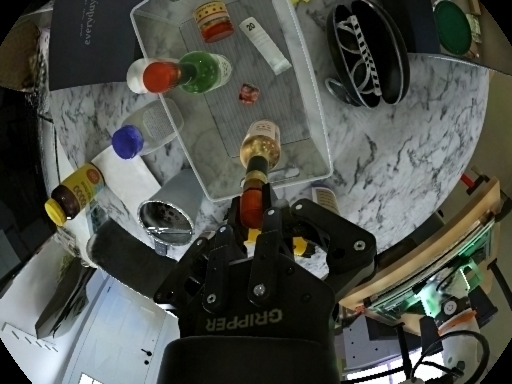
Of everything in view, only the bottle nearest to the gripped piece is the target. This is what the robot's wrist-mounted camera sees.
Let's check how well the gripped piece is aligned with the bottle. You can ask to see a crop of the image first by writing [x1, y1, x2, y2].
[200, 140, 300, 240]
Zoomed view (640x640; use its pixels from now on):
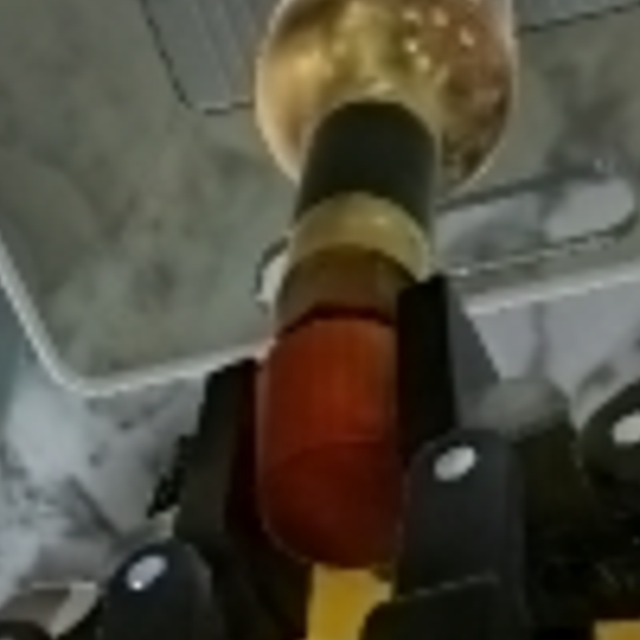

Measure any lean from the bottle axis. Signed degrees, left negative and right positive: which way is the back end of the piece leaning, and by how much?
+4°

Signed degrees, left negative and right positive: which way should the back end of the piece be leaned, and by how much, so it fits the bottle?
-4°

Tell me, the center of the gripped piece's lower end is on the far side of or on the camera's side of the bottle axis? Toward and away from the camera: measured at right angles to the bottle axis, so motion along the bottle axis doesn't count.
Far side

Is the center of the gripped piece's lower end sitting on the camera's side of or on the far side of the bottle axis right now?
Far side

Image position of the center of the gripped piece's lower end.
(346, 388)

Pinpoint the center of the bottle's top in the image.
(345, 361)

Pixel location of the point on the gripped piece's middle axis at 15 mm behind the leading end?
(345, 465)

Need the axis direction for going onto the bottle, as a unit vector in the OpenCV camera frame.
[0.08, -0.56, 0.83]

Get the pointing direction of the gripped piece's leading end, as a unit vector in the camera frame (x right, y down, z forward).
[0.01, -0.59, 0.81]

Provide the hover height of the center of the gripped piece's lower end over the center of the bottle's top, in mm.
2.0

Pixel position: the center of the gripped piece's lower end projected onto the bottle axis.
(344, 370)

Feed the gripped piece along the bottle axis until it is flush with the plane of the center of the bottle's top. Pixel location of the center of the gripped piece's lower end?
(347, 379)
